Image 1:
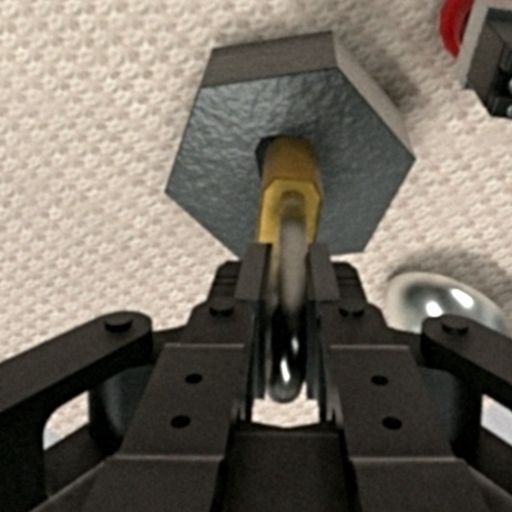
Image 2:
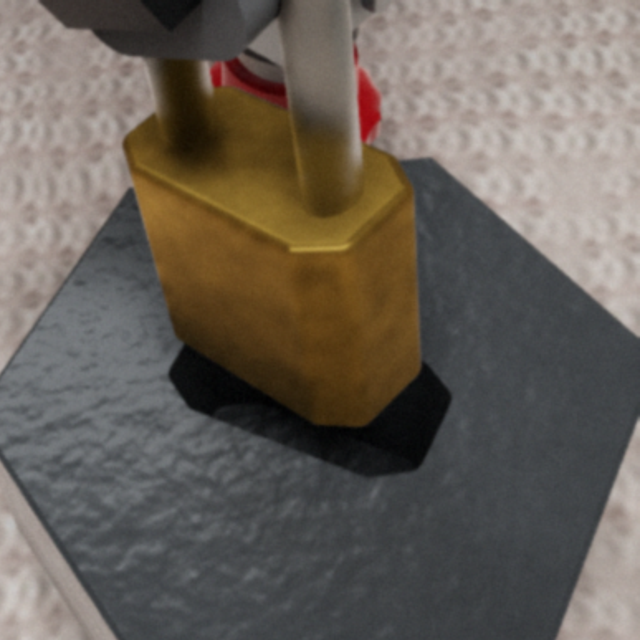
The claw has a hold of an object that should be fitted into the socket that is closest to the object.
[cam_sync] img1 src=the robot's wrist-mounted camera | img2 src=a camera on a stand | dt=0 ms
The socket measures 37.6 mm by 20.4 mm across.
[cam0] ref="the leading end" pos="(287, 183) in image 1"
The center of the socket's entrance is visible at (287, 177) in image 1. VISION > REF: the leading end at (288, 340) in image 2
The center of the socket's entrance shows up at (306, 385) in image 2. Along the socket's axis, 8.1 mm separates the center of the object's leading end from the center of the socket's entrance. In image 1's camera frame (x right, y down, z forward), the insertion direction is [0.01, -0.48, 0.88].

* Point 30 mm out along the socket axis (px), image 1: (286, 229)
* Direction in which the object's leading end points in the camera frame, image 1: [-0.01, -0.35, 0.94]
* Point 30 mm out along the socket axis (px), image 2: (309, 243)
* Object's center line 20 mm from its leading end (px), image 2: (270, 232)
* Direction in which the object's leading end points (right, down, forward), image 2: [0.22, 0.62, 0.75]
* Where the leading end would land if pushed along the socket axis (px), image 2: (288, 374)
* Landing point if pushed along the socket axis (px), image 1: (288, 170)
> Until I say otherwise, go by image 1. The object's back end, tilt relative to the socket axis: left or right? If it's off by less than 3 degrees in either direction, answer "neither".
neither
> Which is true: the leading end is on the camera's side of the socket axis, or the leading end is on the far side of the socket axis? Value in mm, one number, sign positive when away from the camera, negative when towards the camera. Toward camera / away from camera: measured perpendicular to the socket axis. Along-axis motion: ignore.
-3
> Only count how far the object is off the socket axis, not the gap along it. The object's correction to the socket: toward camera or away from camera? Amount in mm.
Away from camera, 3 mm.
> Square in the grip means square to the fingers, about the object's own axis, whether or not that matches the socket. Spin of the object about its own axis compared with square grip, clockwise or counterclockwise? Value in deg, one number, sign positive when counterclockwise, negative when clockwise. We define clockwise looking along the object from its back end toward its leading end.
-7
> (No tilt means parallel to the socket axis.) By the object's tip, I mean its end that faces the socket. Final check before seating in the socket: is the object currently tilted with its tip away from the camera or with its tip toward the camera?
It is tilted with its tip 8° away from the camera.
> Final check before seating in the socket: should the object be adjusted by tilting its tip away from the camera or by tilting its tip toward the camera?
It should be adjusted by tilting its tip 8° toward the camera.
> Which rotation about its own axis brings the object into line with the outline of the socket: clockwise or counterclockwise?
Counterclockwise
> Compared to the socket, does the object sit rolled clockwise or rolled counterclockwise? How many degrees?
17 degrees clockwise
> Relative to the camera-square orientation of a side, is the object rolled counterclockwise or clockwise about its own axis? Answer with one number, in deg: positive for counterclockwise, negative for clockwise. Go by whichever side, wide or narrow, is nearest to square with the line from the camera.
-7
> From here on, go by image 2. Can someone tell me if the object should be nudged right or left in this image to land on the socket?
It should be nudged right.
